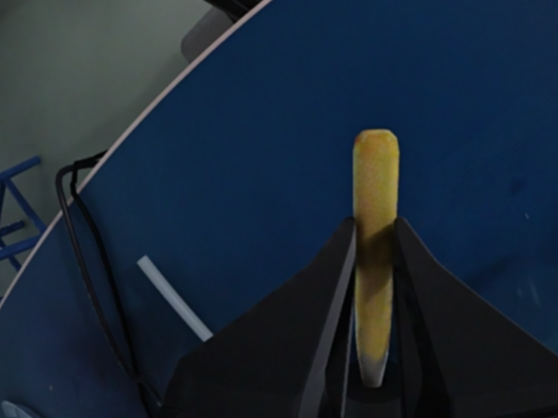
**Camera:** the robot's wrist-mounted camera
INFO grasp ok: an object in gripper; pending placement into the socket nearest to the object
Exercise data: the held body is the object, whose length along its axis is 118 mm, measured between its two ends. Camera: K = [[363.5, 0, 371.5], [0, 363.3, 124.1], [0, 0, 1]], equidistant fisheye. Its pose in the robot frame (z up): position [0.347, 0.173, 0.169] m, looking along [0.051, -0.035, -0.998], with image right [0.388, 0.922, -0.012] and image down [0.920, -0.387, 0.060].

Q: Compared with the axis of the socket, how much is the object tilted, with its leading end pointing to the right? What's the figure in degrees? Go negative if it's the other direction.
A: 0

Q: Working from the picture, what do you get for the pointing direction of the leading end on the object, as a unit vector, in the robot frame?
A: [0.90, -0.39, -0.21]

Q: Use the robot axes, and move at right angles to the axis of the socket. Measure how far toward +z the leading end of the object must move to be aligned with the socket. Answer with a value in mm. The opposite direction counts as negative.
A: -5

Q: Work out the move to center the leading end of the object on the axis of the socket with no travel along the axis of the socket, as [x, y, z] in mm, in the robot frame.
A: [0.2, 0.5, -4.6]

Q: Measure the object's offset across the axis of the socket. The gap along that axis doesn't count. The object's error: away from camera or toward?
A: Toward the camera.

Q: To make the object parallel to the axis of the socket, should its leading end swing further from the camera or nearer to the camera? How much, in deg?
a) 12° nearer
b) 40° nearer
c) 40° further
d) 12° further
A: a

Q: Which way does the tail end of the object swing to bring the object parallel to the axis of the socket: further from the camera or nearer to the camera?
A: Further
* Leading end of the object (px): (372,384)
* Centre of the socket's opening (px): (373,379)
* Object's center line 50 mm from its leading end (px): (373,310)
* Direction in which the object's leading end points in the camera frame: [-0.01, 0.96, 0.27]
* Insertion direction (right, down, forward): [-0.01, 1.00, 0.06]
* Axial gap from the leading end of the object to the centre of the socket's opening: 2 mm
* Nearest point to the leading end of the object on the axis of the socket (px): (373,377)
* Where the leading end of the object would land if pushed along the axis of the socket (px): (371,386)
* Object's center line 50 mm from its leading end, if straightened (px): (373,293)
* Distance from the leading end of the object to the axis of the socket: 5 mm
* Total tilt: 12°
